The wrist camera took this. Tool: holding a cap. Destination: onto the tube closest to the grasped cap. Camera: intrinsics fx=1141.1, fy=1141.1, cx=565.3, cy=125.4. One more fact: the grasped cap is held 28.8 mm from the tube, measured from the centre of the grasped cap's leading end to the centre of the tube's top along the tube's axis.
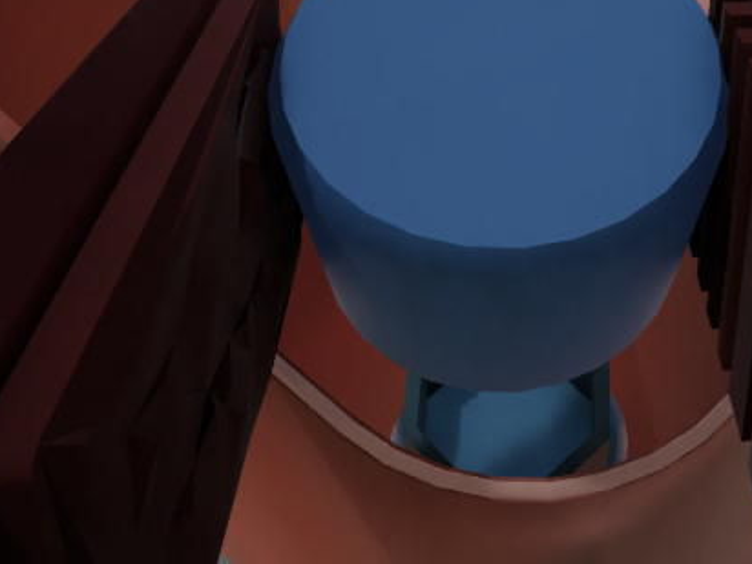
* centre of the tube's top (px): (507, 394)
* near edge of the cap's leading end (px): (505, 401)
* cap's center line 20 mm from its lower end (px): (503, 68)
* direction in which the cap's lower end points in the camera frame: [-0.05, 0.59, 0.81]
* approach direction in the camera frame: [-0.03, 0.64, 0.77]
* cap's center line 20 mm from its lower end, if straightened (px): (498, 51)
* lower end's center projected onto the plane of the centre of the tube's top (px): (506, 412)
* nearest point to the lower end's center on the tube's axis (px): (504, 217)
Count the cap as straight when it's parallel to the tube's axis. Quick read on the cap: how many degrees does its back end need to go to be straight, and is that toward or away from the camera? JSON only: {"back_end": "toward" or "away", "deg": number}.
{"back_end": "away", "deg": 3.9}
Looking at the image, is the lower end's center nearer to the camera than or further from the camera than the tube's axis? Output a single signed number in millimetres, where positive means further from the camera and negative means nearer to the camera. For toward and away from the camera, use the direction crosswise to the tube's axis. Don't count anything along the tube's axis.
-2
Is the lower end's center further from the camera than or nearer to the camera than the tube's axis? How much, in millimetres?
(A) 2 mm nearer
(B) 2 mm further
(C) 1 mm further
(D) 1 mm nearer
A
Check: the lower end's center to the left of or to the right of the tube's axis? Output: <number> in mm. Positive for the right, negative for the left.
0
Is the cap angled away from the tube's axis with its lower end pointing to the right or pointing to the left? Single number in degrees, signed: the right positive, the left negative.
-0.8
